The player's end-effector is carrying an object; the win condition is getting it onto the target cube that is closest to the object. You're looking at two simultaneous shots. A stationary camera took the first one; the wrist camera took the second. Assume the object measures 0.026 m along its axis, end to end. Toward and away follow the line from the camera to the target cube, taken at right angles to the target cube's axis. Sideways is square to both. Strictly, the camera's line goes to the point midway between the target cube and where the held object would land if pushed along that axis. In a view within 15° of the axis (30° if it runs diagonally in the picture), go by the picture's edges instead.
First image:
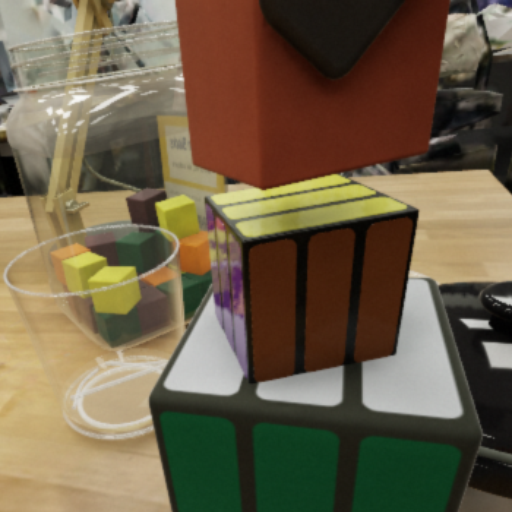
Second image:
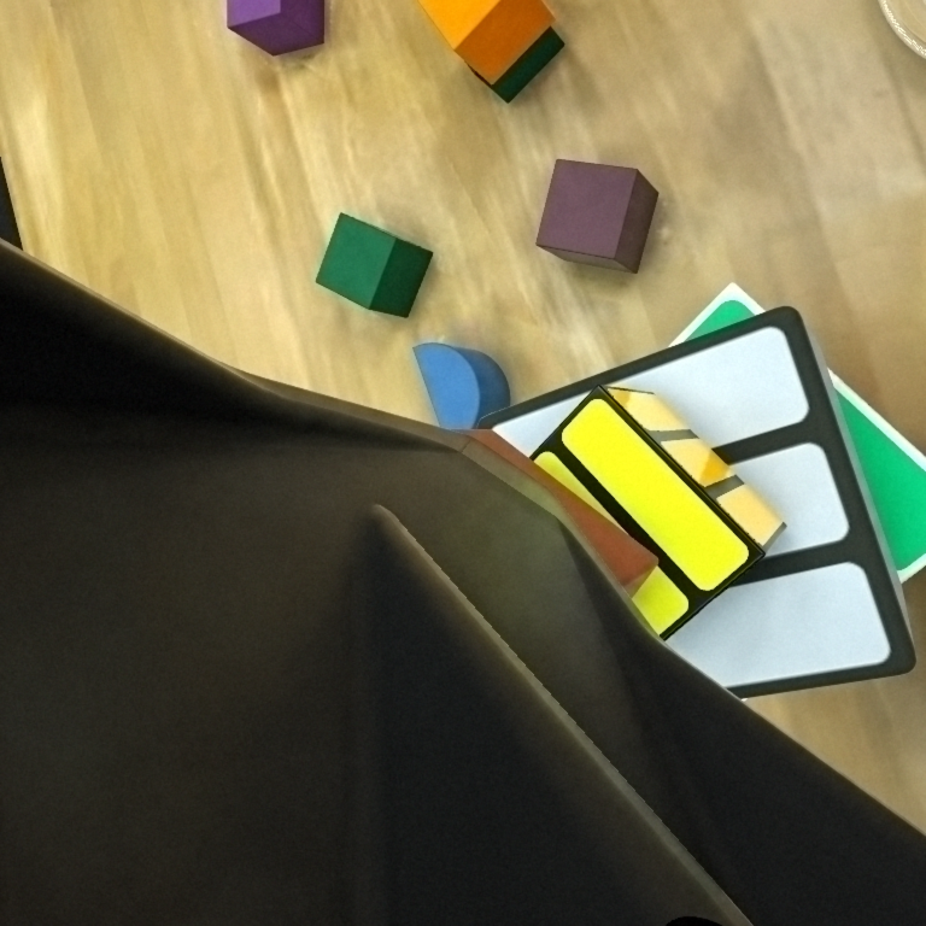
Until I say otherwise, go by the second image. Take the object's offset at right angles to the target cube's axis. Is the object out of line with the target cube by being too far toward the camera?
No
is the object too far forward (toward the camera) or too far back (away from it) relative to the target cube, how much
too far back, 8 mm
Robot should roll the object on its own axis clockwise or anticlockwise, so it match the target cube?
clockwise
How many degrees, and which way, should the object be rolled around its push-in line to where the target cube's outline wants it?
10° clockwise.
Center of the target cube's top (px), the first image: (297, 201)
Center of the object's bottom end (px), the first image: (297, 160)
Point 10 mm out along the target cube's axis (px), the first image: (298, 140)
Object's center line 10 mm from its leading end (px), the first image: (297, 86)
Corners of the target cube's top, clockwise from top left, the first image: (203, 195), (338, 171), (421, 208), (241, 241)
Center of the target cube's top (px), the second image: (596, 542)
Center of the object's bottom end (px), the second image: (514, 574)
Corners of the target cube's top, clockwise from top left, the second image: (597, 382), (767, 555), (595, 700), (455, 532)
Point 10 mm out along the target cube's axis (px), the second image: (569, 554)
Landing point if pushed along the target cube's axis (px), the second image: (540, 562)
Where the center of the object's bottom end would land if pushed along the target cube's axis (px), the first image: (296, 215)
